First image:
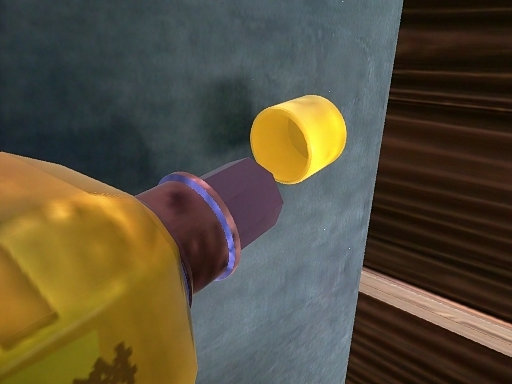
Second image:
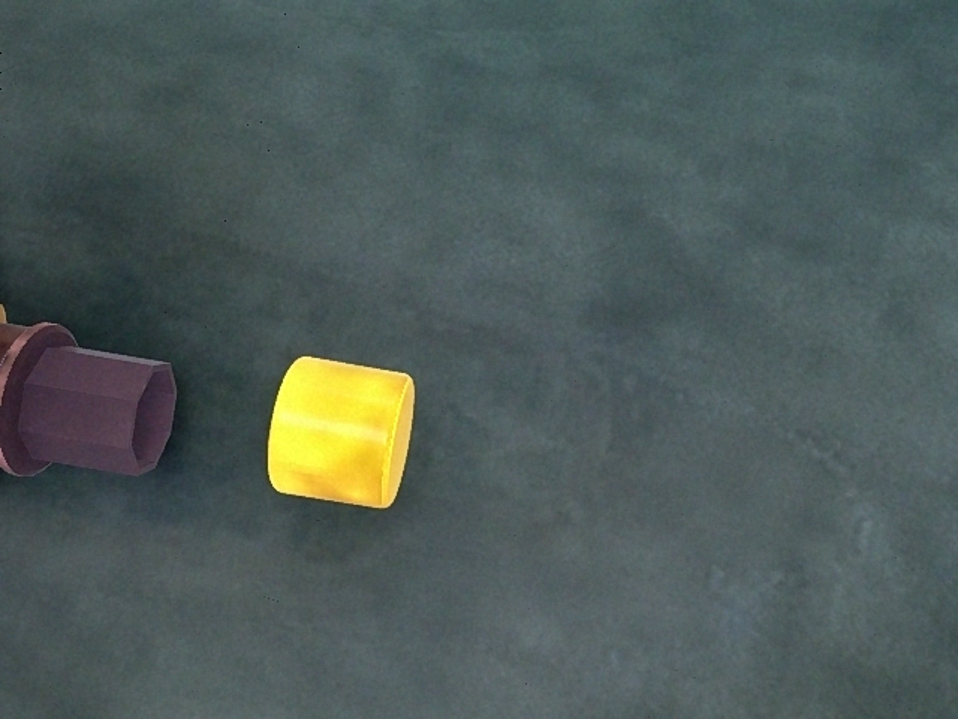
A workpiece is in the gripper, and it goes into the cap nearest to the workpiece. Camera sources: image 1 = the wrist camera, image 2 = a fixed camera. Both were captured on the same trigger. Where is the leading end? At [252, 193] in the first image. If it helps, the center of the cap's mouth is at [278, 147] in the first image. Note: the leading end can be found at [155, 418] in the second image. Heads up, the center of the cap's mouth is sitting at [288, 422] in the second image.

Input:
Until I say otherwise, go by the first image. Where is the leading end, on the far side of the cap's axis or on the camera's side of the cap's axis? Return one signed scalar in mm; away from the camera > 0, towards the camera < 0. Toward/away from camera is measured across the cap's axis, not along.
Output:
-4
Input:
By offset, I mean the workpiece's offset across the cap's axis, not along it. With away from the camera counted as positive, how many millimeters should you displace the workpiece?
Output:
4 mm
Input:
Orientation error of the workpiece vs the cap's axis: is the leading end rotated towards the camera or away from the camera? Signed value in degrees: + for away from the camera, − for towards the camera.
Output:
1
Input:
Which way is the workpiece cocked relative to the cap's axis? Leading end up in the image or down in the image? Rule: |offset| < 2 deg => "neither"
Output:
neither
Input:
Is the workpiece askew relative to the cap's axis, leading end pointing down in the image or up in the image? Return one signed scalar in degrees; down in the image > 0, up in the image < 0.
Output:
-1
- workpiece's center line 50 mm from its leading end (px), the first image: [108, 277]
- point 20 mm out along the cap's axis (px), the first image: [241, 165]
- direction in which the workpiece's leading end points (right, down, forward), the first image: [0.64, -0.38, 0.67]
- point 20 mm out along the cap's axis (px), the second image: [198, 407]
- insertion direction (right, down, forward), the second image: [0.99, 0.16, -0.05]
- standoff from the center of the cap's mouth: 25 mm
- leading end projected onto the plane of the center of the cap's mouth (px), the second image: [272, 438]
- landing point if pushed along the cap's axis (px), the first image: [298, 167]
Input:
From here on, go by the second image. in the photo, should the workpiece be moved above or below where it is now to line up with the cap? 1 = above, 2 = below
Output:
1
